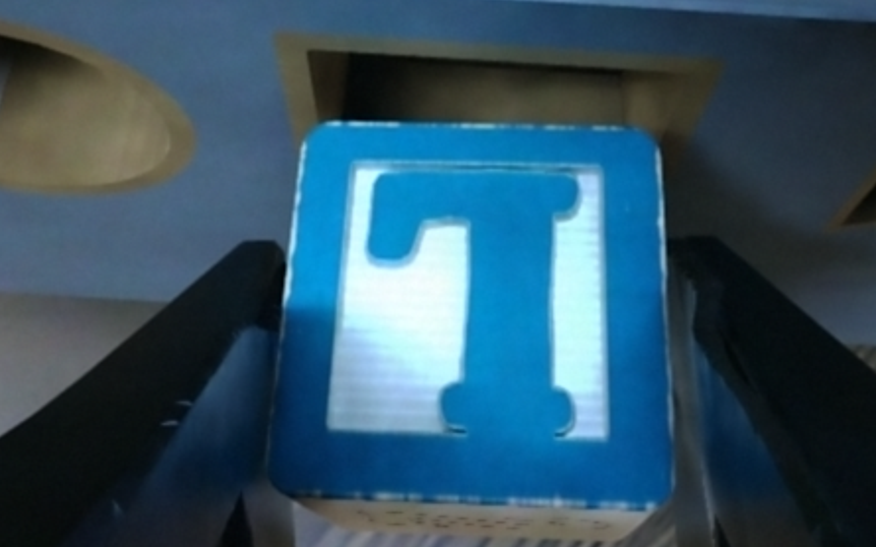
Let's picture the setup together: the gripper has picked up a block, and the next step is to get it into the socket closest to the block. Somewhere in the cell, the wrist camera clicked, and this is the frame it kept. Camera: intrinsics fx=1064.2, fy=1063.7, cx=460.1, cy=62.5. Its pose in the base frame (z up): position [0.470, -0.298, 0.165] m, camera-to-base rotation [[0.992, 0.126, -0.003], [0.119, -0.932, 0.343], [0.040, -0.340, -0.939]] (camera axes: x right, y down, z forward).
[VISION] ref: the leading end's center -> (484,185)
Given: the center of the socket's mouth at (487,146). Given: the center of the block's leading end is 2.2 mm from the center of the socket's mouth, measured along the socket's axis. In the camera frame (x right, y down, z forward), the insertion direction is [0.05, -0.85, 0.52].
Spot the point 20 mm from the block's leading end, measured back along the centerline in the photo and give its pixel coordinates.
(477,396)
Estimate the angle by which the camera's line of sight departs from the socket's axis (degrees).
63
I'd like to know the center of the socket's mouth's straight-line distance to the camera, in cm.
10.2 cm
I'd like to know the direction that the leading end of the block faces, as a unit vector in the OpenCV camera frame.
[0.04, -0.88, 0.47]
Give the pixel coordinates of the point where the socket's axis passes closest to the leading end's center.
(486,167)
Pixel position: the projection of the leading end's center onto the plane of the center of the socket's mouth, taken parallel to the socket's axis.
(485,165)
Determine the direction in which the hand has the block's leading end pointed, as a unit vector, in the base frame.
[-0.07, 0.99, -0.14]
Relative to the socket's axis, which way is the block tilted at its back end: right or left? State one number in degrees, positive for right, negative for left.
+1
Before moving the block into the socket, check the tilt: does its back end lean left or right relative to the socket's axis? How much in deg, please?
1° right
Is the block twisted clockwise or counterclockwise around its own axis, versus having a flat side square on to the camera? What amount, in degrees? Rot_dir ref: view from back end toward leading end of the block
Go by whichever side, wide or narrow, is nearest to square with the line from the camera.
2° counterclockwise
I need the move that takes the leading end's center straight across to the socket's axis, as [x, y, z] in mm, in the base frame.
[-0.2, 0.8, 4.1]
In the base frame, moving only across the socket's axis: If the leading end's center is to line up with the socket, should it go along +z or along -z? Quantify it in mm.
4 mm +z
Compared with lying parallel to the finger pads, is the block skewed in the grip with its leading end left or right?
right
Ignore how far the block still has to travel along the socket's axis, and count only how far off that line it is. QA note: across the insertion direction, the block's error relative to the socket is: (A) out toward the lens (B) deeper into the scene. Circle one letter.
B
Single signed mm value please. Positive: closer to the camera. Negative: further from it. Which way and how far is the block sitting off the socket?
-4
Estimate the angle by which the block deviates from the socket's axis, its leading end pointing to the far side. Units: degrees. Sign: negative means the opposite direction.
-3
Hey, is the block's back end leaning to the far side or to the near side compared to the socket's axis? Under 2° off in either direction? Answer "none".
far side
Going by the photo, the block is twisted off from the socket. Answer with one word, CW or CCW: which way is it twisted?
CCW
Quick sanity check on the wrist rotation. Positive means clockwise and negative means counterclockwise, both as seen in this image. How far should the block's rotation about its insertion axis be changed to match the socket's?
5°
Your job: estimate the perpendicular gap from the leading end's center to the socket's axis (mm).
4
